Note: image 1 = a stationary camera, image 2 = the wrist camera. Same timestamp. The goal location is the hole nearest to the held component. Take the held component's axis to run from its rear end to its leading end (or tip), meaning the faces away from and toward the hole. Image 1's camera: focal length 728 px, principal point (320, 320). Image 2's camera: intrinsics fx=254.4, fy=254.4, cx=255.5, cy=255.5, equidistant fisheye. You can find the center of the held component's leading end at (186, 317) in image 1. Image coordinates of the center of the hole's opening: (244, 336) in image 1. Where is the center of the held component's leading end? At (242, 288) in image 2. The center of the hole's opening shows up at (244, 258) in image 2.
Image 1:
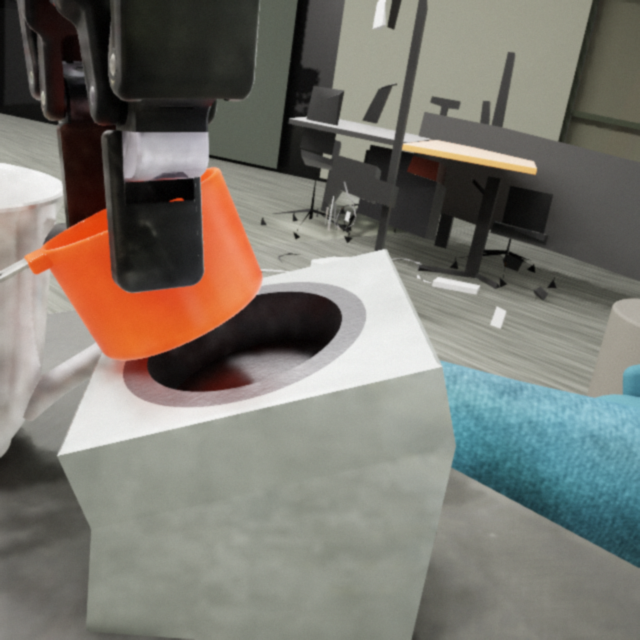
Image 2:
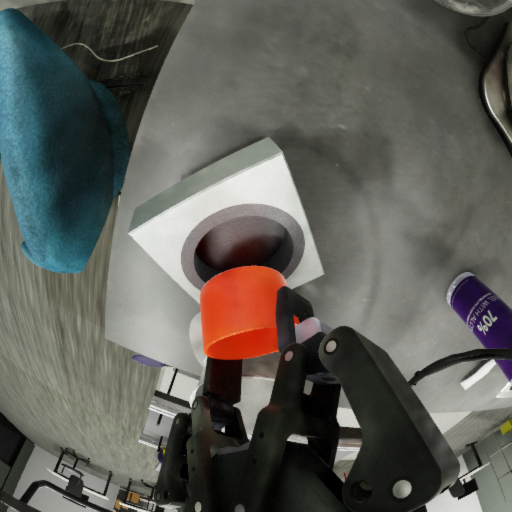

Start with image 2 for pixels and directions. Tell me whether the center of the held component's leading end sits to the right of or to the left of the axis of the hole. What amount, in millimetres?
left, 5.5 mm
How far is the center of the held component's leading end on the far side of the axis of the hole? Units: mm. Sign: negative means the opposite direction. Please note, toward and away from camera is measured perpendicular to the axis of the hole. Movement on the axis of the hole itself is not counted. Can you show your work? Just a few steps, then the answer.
Image 2: leading end at (242, 288), hole at (244, 258)
Image 1: leading end at (186, 317), hole at (244, 336)
Let g be the gap along the axis, d the offset away from image 2's camera, and s the offset to the right in image 2
s ≈ -5.5 mm
In image 2 it looks 16.6 mm out along the axis: 0.7 g + 0.71 d + 0.02 s = 16.6
In image 1 it looks -14.5 mm across the axis (right is positive): -0.92 d - 0.39 s = -14.5
Solving: g = 5.5 mm, d = 18.1 mm
Answer: 18.1
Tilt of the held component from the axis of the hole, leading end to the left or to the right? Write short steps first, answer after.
Leading end at (242, 288)
30 mm back along its center line: (252, 336)
If it were straight, that would be at (253, 332)
The difference has a component of 2.1 px to the left
At about 1.91 px/mm, that's 2.1 / 1.91 = 1.1 mm
Its rear end leans asin(1.1 / 30) = 2° that way, so its leading end points to the right
Answer: right
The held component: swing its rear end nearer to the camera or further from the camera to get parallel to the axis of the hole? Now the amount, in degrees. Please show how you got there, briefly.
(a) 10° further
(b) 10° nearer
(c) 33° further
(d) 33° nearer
If it were straight, the held component would be seen about 51° from end-on
It's seen about 61° from end-on
Its rear end leans 61 - 51 = 10° further from the camera, so its leading end points nearer to the camera
Answer: b
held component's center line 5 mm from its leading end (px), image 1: (179, 302)
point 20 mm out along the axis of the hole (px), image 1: (225, 271)
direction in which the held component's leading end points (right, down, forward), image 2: [-0.20, -0.79, 0.58]
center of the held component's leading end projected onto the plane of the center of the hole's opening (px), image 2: (240, 281)
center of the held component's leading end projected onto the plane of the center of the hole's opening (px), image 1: (192, 333)
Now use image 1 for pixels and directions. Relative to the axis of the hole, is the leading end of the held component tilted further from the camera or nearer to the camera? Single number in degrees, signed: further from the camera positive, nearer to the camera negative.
-6
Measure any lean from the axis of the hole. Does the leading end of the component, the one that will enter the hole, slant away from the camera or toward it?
toward
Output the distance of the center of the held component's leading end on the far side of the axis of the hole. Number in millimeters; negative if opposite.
12.7
